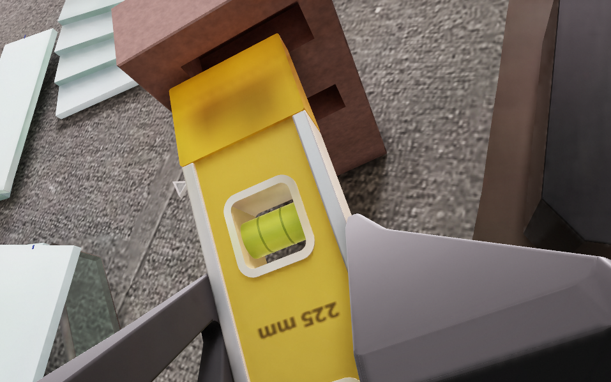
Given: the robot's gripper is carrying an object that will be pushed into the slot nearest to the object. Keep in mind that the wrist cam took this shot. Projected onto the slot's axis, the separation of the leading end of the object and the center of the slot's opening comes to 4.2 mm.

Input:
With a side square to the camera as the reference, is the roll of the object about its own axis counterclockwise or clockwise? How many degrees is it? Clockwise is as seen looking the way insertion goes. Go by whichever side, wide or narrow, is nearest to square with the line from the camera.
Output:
counterclockwise, 17.1 degrees

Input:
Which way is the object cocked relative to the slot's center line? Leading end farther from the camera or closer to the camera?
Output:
closer

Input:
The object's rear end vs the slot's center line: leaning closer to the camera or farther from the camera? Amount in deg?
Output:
farther, 8.6 degrees

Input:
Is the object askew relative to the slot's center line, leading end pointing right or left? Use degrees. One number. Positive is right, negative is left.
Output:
-1.2

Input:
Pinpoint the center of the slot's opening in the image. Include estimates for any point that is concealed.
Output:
(248, 52)

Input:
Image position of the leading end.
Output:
(227, 68)

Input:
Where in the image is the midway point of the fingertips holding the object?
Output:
(291, 262)

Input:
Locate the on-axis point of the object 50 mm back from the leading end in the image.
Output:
(272, 211)

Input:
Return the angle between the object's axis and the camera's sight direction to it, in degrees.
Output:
51.1 degrees

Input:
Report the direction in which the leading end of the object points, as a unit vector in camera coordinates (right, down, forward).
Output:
[-0.31, -0.90, 0.31]

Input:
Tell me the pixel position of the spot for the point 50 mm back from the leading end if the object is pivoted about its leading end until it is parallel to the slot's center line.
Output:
(264, 202)

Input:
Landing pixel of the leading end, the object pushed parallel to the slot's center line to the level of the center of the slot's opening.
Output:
(224, 59)

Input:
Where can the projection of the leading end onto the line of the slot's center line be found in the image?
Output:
(251, 61)
